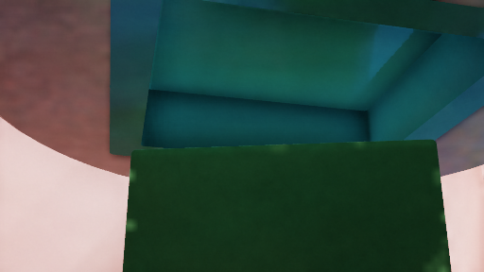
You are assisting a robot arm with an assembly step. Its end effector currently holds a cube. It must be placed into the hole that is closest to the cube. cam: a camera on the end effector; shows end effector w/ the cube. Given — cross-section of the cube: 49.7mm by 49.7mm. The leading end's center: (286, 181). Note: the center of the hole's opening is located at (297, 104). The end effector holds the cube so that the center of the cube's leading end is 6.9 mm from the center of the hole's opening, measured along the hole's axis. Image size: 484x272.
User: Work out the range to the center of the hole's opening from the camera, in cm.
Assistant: 9.7 cm
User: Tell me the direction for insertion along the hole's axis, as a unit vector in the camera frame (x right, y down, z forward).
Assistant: [0.00, -0.92, 0.39]
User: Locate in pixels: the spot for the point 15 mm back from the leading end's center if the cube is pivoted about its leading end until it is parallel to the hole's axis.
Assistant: (288, 255)
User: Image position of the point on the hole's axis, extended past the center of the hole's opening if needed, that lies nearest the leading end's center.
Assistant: (298, 140)
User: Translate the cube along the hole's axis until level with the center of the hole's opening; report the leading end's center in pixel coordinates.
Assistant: (285, 150)
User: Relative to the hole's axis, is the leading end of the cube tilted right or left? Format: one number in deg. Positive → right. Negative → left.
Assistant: 0.5
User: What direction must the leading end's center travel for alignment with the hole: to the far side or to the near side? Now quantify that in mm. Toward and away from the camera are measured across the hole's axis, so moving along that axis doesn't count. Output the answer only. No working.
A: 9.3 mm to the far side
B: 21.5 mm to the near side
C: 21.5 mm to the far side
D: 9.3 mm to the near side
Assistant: B
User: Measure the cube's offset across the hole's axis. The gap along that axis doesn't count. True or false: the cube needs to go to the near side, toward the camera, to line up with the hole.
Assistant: True
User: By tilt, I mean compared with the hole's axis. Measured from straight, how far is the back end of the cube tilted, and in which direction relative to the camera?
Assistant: 3.7°, away from the camera
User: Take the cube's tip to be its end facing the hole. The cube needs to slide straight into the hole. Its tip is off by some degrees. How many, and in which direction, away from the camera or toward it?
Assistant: 3.7 degrees, toward the camera.
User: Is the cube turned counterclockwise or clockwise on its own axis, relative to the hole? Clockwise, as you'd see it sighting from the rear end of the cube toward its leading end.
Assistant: Counterclockwise
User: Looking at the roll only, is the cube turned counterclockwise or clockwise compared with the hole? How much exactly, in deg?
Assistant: Counterclockwise, 19.5°
